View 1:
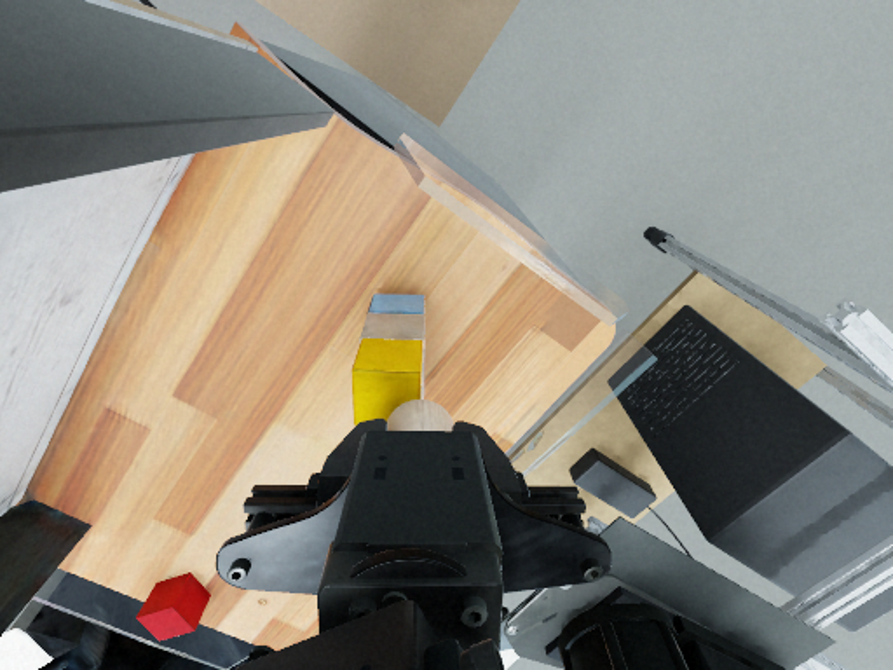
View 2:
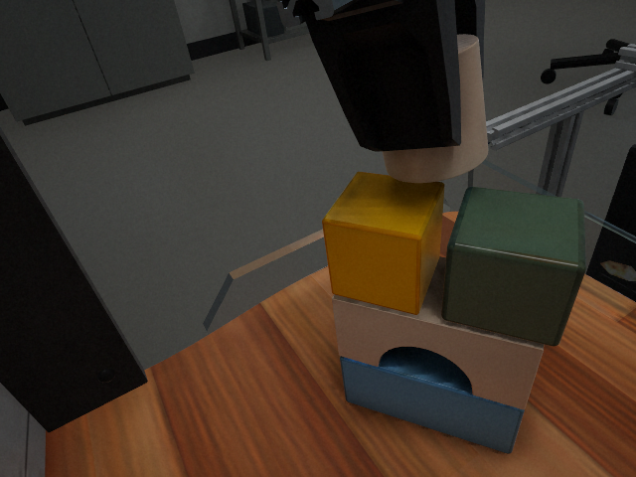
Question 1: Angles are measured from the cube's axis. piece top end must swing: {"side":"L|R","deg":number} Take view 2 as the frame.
{"side":"R","deg":10}
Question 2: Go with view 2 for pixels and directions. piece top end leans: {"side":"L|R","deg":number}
{"side":"L","deg":10}
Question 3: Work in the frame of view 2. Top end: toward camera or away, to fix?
toward
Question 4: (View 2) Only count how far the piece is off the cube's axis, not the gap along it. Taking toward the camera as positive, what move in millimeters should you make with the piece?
11 mm
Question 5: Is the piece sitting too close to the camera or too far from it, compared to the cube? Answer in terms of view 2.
Too far
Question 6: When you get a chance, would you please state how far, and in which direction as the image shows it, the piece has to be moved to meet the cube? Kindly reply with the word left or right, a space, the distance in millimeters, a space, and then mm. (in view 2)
left 14 mm
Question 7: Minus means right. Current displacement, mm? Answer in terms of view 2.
-14 mm
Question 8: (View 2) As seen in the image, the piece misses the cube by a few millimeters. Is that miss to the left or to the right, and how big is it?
To the right, 14 mm
